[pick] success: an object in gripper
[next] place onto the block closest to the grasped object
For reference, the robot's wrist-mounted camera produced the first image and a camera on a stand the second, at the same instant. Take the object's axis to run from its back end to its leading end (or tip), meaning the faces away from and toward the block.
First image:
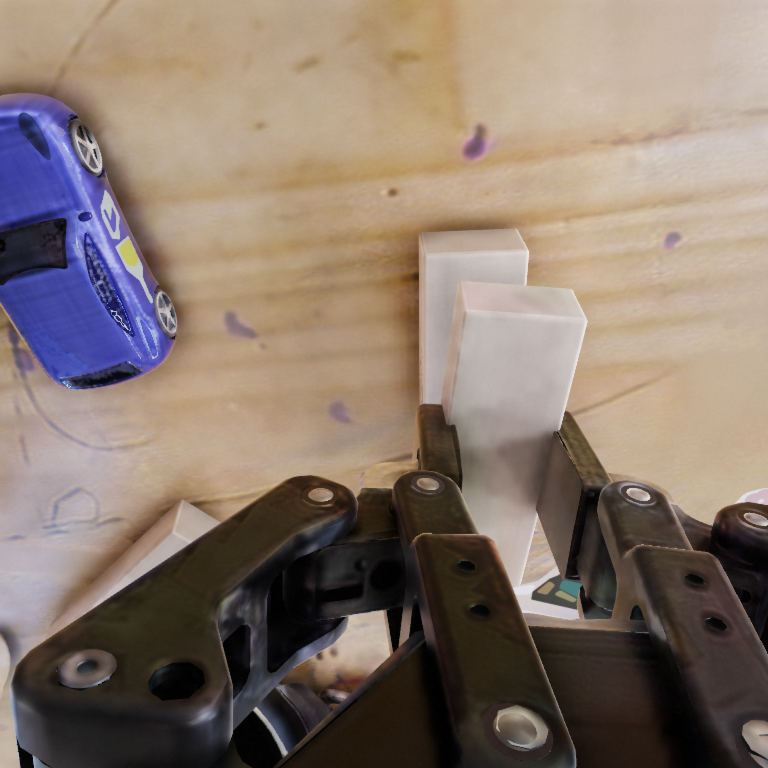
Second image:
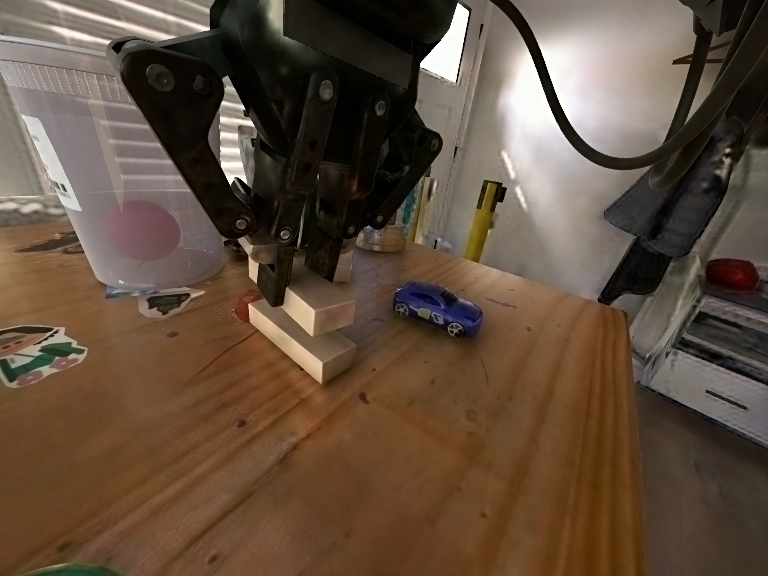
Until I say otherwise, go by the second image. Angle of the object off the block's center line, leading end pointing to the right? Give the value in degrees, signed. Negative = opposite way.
-2
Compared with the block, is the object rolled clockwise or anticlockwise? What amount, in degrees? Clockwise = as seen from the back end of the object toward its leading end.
Clockwise, 6°
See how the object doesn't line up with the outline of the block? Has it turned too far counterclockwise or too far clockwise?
clockwise
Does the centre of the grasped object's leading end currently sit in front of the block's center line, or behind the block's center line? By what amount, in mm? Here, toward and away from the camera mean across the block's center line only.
In front, 1 mm
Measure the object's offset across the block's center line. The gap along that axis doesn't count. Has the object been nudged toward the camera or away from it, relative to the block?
Toward it
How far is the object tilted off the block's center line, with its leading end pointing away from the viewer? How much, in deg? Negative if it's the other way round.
-1
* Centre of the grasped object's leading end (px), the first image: [488, 427]
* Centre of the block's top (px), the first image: [471, 389]
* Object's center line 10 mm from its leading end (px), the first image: [493, 453]
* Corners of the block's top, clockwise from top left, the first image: [422, 255], [531, 250], [510, 497], [422, 502]
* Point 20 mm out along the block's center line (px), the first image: [483, 436]
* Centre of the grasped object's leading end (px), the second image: [296, 298]
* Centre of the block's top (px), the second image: [298, 322]
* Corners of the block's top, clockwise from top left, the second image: [247, 303], [282, 292], [357, 344], [321, 363]
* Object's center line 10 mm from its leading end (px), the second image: [297, 282]
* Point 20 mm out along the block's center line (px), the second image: [298, 292]
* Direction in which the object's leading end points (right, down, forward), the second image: [-0.16, 0.90, 0.41]
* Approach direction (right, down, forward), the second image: [-0.12, 0.89, 0.44]
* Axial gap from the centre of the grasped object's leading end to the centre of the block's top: 17 mm
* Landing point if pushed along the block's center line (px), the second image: [296, 323]
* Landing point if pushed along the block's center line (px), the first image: [477, 388]
